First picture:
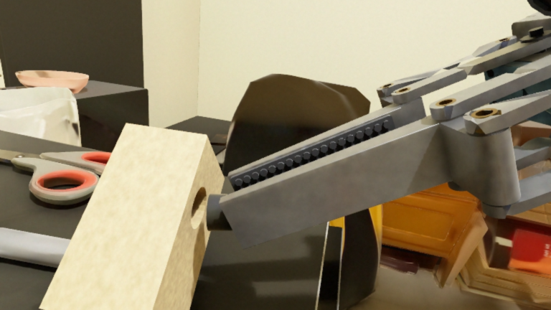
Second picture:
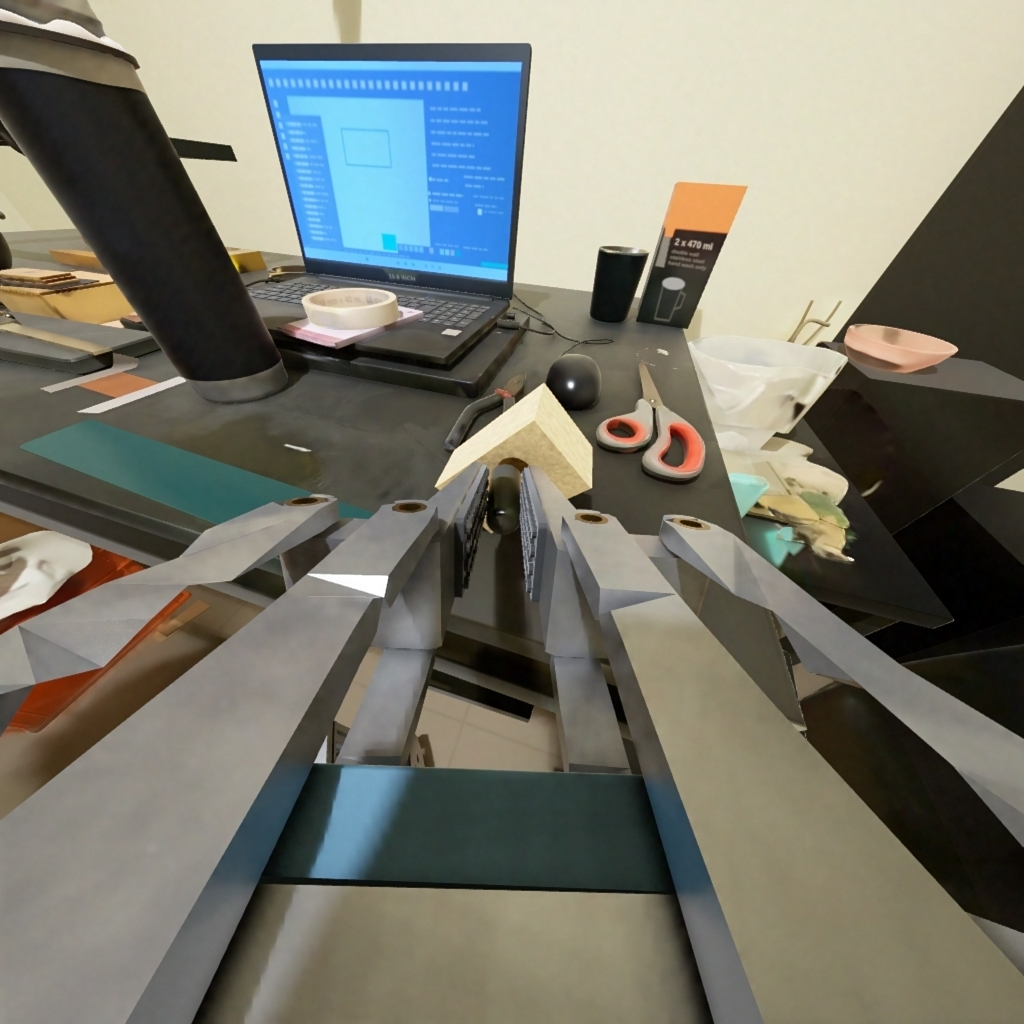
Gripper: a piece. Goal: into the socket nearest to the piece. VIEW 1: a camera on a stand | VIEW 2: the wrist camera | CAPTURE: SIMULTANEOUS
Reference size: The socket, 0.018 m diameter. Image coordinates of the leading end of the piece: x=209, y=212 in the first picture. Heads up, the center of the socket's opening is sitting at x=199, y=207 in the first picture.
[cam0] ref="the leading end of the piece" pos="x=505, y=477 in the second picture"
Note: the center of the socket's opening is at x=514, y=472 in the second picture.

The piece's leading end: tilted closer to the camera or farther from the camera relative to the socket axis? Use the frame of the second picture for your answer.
Farther
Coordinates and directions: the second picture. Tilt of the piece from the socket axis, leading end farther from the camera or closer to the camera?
Farther
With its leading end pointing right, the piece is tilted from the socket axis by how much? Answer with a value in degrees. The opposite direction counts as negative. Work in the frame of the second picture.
-8
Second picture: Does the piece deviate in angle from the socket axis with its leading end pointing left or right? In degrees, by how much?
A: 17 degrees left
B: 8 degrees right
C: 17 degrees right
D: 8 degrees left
D
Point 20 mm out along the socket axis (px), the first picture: x=244, y=215
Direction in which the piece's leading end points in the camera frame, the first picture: [-1.00, -0.02, -0.03]
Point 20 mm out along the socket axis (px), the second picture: x=506, y=499
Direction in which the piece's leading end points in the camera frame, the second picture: [0.03, -0.67, 0.74]
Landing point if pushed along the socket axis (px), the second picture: x=508, y=470
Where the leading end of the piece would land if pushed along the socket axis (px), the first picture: x=196, y=209
